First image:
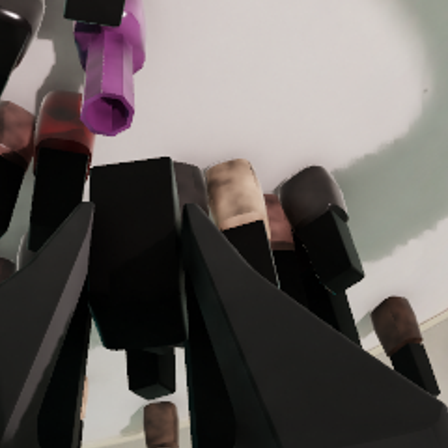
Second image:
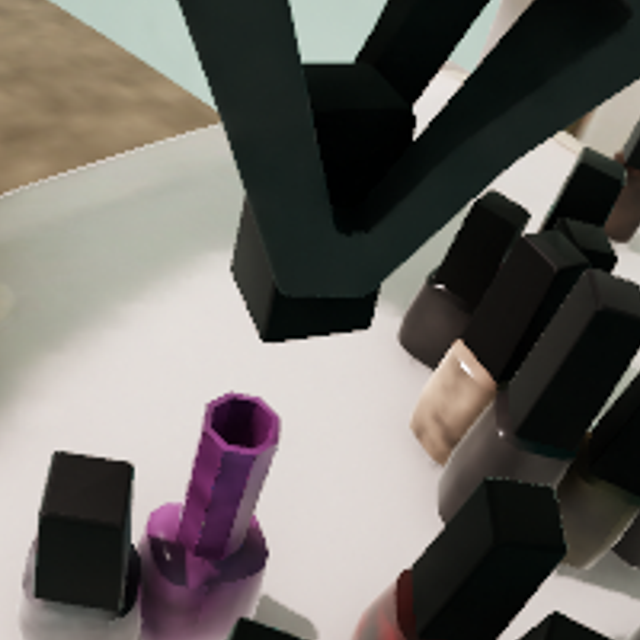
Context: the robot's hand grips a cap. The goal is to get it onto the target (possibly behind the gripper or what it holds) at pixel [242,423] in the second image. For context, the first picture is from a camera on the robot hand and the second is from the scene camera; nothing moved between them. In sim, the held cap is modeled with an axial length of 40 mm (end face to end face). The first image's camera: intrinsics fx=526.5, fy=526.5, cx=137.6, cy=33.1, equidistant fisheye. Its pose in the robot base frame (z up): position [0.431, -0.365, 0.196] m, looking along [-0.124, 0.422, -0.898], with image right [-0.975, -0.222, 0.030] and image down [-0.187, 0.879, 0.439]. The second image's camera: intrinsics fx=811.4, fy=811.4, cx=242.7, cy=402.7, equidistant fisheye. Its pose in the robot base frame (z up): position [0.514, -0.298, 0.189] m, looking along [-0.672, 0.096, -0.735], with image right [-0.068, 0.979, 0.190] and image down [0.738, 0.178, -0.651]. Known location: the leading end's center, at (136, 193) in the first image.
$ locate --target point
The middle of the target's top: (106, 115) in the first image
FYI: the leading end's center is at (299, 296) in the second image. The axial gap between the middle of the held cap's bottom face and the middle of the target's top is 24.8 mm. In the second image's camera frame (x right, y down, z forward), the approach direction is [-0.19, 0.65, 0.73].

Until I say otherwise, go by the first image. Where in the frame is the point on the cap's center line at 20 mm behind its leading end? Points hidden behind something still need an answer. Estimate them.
(137, 252)
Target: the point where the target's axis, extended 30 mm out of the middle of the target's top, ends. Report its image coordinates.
(104, 190)
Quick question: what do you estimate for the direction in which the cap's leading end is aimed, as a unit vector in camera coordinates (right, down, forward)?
[-0.02, -0.36, 0.93]
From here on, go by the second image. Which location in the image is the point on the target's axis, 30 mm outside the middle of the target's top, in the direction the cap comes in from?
(279, 300)
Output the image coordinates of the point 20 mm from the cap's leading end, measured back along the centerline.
(320, 200)
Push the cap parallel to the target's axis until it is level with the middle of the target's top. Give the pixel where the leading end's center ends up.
(268, 393)
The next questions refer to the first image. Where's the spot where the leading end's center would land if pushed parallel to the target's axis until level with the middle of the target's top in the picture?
(133, 132)
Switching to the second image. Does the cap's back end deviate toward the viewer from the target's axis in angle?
yes
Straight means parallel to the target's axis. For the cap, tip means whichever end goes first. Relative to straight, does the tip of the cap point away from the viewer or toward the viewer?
away
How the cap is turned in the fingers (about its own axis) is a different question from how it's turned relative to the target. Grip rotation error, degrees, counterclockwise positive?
+10°
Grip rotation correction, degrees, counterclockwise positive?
-10°
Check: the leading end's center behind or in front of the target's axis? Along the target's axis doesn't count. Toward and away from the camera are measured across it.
behind
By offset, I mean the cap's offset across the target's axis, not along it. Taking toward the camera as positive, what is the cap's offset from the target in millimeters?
-9 mm
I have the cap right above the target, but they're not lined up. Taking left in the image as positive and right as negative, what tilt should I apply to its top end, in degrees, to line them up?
-4°
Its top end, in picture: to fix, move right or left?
right
